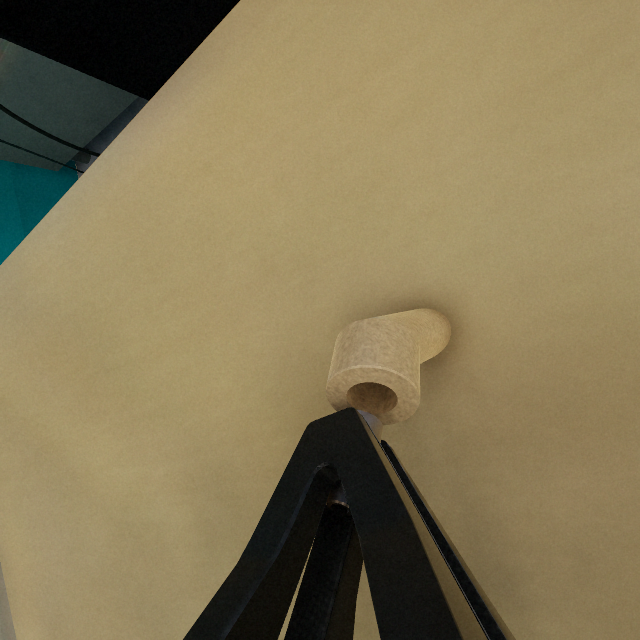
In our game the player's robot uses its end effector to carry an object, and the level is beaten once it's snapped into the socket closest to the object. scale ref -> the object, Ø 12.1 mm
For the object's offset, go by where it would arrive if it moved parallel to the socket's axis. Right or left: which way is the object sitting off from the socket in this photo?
left
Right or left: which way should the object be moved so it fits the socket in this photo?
right
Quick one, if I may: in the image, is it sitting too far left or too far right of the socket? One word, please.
left
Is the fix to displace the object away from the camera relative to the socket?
No
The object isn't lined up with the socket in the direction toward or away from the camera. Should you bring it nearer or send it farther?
Nearer
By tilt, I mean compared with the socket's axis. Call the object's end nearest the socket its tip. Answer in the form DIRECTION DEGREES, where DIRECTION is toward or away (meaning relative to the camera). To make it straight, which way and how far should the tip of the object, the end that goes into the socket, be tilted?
away 2.5
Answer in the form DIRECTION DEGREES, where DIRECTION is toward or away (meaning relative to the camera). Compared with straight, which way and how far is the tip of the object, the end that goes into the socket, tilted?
toward 2.5
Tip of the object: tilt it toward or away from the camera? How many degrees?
Away, 2.5°
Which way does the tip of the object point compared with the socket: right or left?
Right
